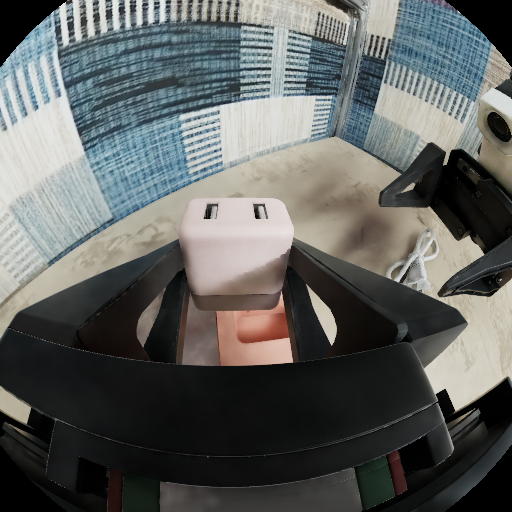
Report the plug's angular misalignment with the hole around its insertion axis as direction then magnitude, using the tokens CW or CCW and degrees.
CW 4.1

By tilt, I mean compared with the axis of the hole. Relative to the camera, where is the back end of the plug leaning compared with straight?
Away from the camera

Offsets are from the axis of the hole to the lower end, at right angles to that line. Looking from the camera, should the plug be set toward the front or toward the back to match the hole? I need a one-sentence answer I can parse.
It should be set toward the back.

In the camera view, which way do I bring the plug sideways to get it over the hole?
To the right

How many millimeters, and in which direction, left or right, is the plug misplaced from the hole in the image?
19.6 mm, left

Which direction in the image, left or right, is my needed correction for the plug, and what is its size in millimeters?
Right, 19.6 mm
